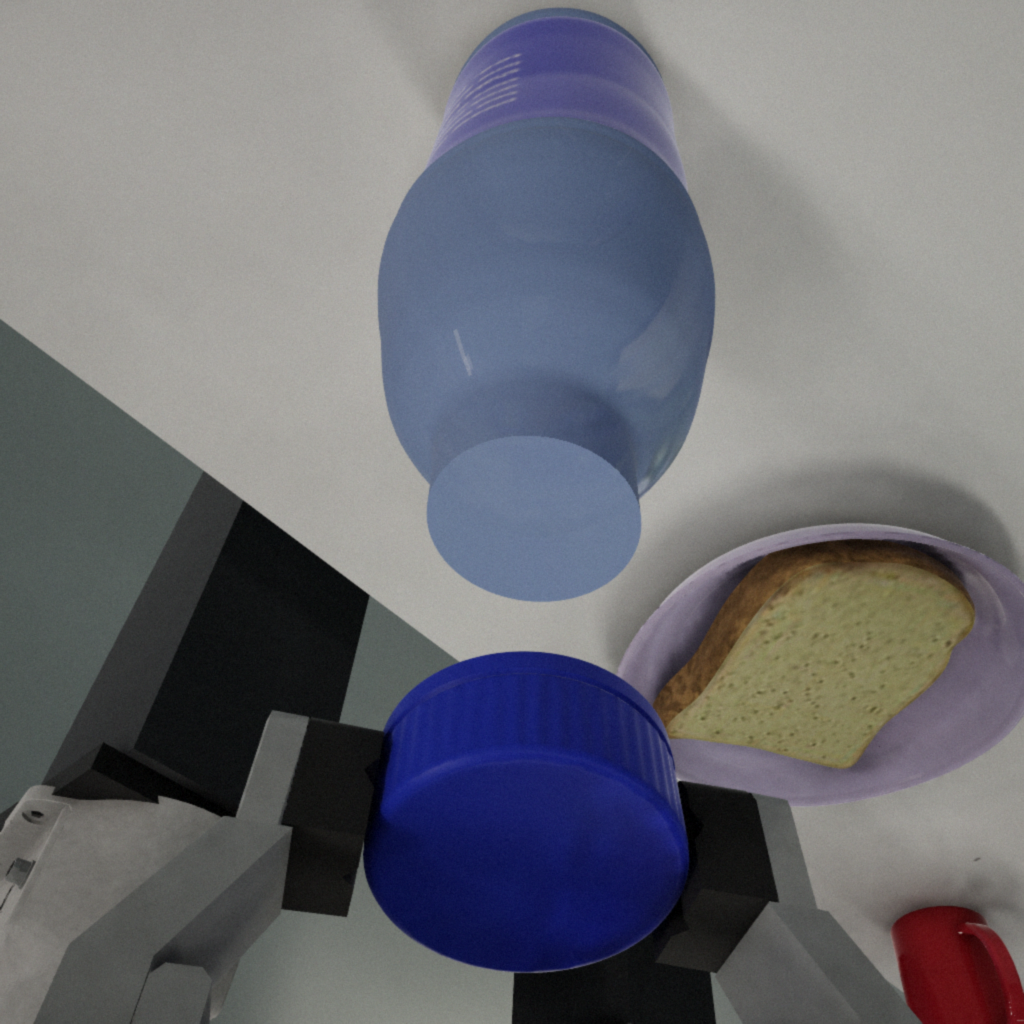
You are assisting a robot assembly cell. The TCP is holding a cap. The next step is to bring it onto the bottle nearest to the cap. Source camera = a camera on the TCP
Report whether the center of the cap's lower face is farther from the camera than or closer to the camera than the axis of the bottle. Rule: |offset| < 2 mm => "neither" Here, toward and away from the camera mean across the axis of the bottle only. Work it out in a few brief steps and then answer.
Leading end at (524, 767), bottle at (532, 525)
Gap along the axis ≈ 35.4 mm
Pushed straight on, it lands at (532, 586)
Its miss has a component of 61.0 px farther from the camera
Scale that way ≈ 4.5 px/mm
Offset = 61.0 / 4.5 = 13.6 mm
=> farther
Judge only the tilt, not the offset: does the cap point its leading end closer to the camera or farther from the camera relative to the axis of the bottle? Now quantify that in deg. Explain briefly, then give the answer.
Leading end at (524, 767)
10 mm back along its center line: (524, 823)
If it were straight, that would be at (521, 833)
The difference has a component of 8.6 px closer to the camera
At about 4.2 px/mm, that's 8.6 / 4.2 = 2.0 mm
Its back end leans asin(2.0 / 10) = 12° that way, so its leading end points farther from the camera
=> farther, 12°
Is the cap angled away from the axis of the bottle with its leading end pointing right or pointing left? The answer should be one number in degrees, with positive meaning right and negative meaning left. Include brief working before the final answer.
Leading end at (524, 767)
10 mm back along its center line: (524, 823)
If it were straight, that would be at (521, 833)
The difference has a component of 2.9 px right
At about 7.75 px/mm, that's 2.9 / 7.75 = 0.4 mm
Its back end leans asin(0.4 / 10) = 2° that way, so its leading end points left
=> -2
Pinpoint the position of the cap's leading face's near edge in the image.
(528, 648)
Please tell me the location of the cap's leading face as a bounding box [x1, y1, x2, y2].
[379, 649, 671, 868]
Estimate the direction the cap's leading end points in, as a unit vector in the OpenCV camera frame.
[0.01, -0.47, 0.88]
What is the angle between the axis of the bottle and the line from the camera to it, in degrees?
41°
